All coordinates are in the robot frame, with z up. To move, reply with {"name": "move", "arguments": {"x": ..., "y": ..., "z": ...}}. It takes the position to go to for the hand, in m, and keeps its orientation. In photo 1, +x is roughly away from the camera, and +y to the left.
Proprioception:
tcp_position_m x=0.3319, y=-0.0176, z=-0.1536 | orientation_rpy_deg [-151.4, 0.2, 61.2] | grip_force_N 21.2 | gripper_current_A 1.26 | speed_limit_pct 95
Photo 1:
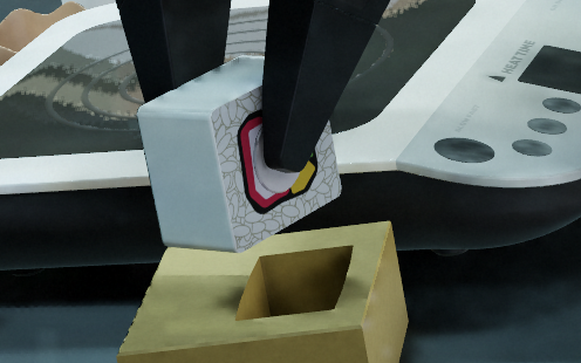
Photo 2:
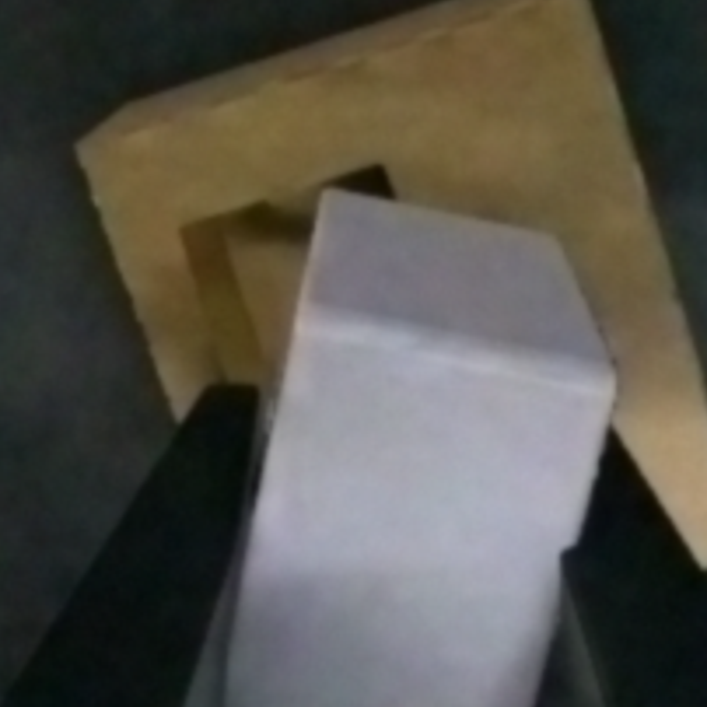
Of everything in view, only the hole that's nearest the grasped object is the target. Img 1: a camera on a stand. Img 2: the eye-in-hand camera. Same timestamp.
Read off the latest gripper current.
1.26 A

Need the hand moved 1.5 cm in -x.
{"name": "move", "arguments": {"x": 0.3169, "y": -0.0176, "z": -0.1536}}

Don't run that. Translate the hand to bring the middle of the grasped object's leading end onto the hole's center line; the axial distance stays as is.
{"name": "move", "arguments": {"x": 0.3316, "y": -0.0238, "z": -0.1536}}
